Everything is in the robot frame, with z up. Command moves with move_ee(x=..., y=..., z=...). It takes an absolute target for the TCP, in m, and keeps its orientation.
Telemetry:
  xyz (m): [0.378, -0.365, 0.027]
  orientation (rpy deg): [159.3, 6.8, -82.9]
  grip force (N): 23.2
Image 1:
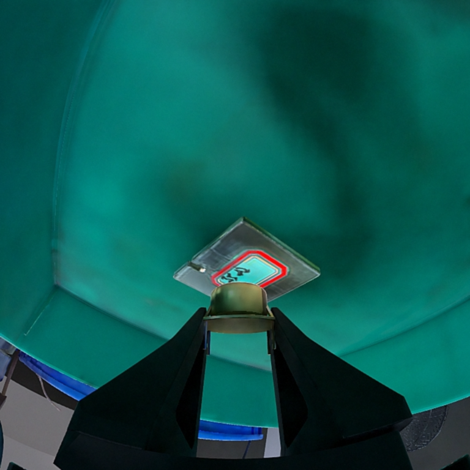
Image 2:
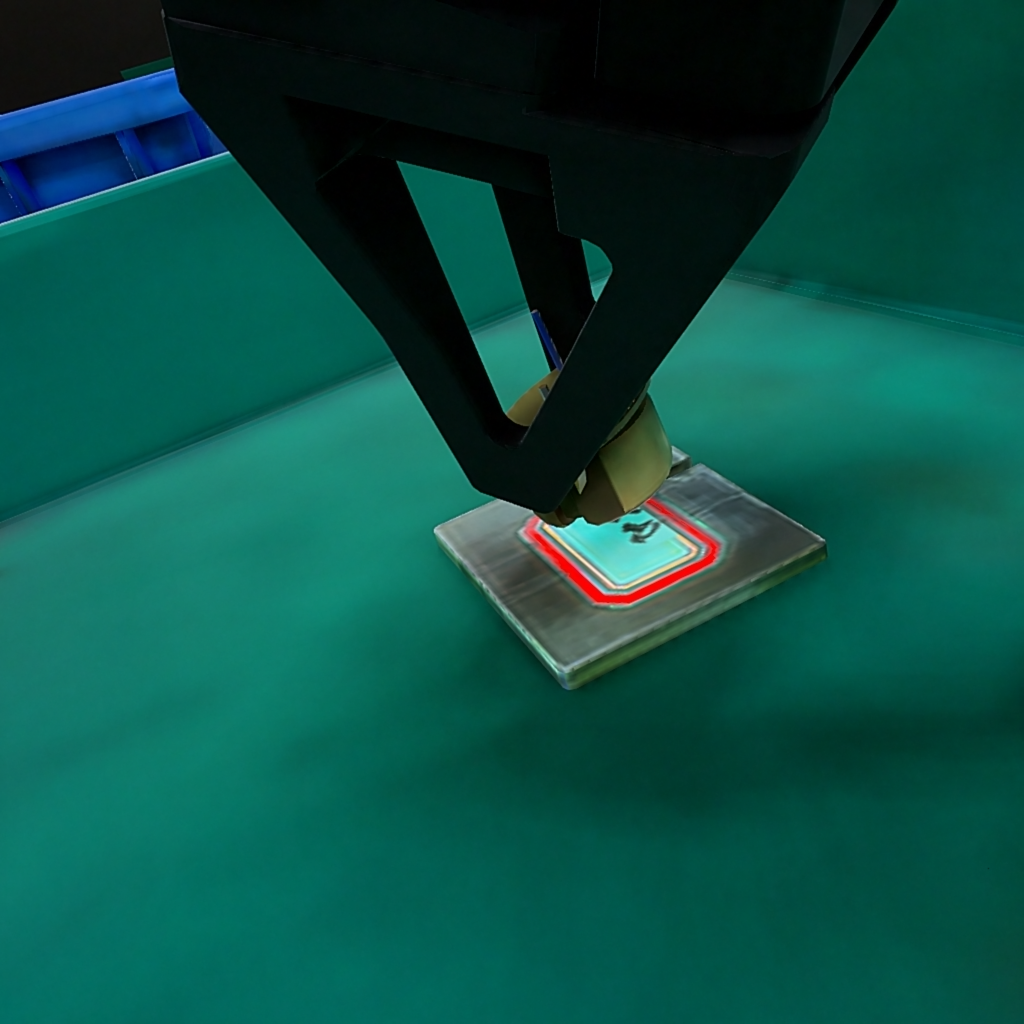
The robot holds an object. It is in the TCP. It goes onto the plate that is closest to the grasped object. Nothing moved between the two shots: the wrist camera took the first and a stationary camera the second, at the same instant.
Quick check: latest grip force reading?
23.2 N
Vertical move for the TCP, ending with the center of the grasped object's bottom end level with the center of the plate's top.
move_ee(x=0.378, y=-0.365, z=0.019)
